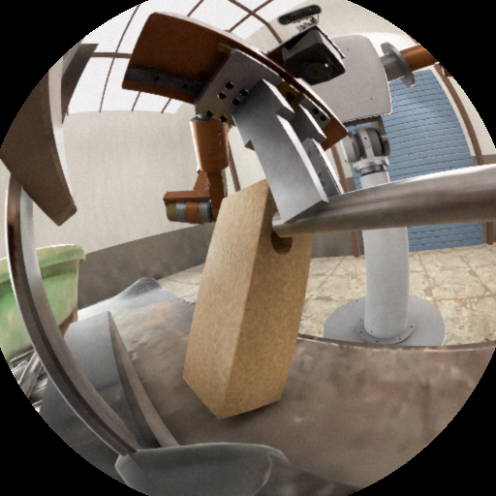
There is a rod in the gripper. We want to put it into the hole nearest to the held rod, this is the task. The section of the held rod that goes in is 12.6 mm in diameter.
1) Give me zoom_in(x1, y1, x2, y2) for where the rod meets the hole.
zoom_in(210, 140, 390, 320)
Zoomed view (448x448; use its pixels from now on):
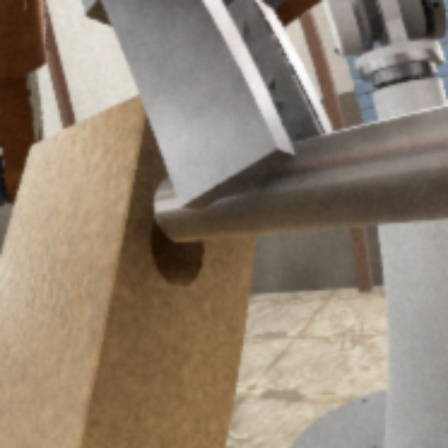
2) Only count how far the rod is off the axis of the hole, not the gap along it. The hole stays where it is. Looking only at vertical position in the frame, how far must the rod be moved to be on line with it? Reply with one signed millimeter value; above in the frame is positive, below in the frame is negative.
-6.1 mm
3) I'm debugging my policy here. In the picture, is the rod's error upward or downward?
Upward
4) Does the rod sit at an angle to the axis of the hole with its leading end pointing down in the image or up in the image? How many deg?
0.0°
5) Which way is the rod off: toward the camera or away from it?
Toward the camera, 3.6 mm.
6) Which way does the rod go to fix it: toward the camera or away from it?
Away from the camera, 3.6 mm.
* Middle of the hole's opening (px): [179, 244]
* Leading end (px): [170, 210]
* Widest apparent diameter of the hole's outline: 85 px
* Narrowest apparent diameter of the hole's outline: 52 px
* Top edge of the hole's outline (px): [172, 202]
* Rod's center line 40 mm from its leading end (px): [406, 169]
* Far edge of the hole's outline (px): [203, 239]
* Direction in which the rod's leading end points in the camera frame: [-0.64, 0.06, 0.77]
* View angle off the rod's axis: 50.4°
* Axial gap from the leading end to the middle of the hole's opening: 2.1 mm
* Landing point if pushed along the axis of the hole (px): [161, 212]
